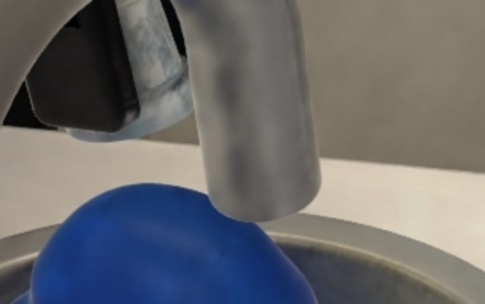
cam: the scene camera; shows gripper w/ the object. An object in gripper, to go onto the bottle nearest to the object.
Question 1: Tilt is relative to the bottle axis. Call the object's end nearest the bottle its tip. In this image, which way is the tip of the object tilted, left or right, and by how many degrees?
Right, 9 degrees
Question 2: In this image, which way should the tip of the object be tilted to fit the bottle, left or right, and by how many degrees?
Left, 9 degrees
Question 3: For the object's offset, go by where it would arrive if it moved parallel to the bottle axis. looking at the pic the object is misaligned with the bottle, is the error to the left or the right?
to the left
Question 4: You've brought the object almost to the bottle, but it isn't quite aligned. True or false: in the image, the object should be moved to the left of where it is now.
False
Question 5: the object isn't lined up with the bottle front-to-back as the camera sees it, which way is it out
back, away from the camera
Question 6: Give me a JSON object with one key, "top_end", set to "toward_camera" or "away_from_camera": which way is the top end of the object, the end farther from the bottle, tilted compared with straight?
{"top_end": "away_from_camera"}
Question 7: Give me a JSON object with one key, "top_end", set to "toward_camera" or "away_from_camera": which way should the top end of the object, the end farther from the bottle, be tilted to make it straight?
{"top_end": "toward_camera"}
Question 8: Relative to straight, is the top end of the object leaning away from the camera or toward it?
It leans 9 degrees away from the camera.
